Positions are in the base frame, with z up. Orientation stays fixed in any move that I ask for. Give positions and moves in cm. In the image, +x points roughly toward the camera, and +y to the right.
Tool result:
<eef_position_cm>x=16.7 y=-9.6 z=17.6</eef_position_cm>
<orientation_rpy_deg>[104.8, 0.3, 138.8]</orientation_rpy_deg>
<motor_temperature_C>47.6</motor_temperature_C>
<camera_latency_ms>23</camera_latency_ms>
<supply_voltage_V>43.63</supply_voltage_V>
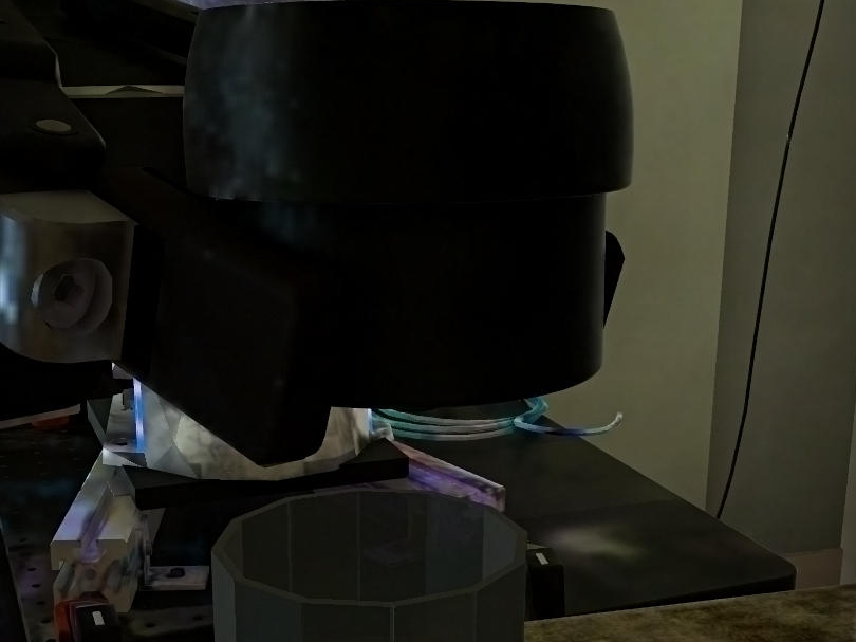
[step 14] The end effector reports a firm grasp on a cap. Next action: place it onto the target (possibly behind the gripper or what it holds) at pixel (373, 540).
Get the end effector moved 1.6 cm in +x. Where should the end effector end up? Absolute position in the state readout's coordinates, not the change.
x=18.3 y=-9.6 z=17.6
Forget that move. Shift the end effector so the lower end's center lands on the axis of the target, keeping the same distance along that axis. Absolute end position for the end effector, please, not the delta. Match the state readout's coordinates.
x=16.6 y=-10.1 z=17.6
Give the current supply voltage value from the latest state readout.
43.63 V
